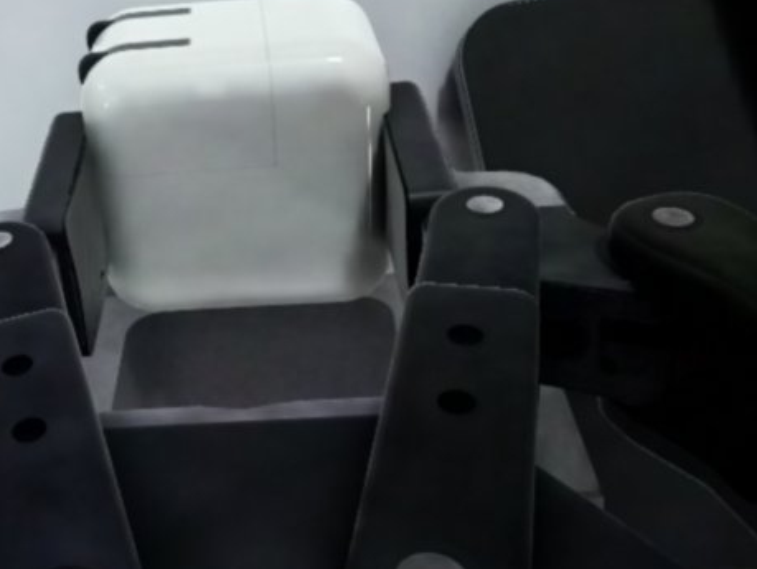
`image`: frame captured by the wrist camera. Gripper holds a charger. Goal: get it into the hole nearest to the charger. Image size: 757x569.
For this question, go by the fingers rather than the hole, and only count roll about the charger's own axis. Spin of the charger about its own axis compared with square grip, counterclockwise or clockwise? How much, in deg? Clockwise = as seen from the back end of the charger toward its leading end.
1° counterclockwise
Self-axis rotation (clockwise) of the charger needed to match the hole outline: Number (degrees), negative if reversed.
+3
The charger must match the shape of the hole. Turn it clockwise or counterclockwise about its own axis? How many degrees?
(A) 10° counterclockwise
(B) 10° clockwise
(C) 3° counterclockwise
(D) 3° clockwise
D
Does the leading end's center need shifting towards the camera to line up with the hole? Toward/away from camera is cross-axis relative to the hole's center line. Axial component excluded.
yes
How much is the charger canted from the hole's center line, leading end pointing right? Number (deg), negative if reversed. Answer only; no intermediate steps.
-4
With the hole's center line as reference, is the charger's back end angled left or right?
right
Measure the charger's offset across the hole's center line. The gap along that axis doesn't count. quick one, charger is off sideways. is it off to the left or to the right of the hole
to the right
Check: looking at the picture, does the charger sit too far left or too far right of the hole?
Too far right
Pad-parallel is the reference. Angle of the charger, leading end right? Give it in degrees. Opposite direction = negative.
-1
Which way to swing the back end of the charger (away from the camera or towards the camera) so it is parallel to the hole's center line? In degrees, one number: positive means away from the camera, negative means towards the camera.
+1
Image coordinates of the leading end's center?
[246, 268]
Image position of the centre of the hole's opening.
[255, 360]
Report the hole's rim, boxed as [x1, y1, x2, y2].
[106, 293, 411, 434]
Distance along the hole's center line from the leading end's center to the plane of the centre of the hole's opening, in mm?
12.4 mm
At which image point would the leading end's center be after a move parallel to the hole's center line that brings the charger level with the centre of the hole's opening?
[256, 325]
